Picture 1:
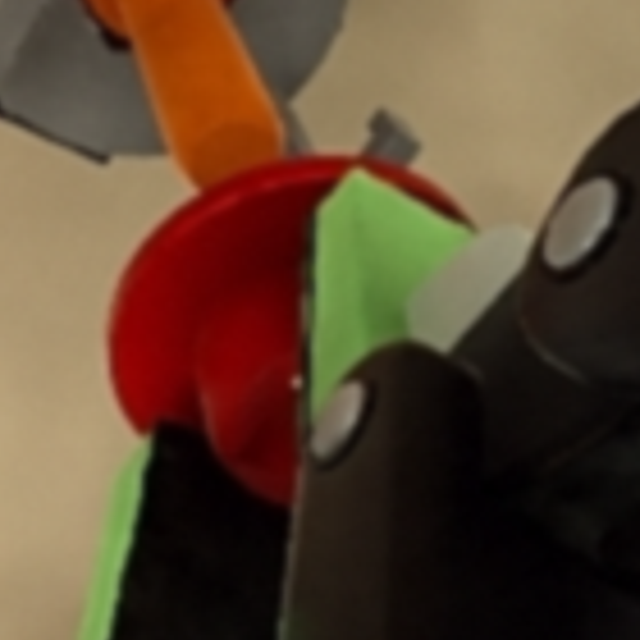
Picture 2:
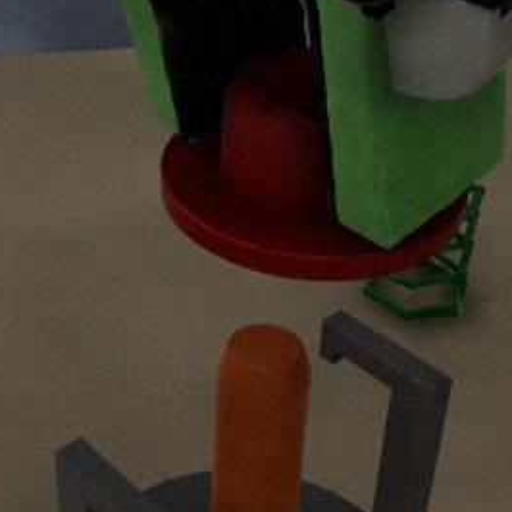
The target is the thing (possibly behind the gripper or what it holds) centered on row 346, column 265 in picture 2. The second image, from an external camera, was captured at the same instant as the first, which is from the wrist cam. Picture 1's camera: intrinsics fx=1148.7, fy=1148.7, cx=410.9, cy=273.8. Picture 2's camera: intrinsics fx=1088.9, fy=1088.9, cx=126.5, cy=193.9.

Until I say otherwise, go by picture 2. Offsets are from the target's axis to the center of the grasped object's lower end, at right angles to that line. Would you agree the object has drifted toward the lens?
No

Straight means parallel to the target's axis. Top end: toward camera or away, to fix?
away

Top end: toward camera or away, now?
toward

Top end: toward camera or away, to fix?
away

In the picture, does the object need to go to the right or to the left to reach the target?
It needs to go to the left.

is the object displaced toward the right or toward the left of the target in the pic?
toward the right

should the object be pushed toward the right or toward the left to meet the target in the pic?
toward the left
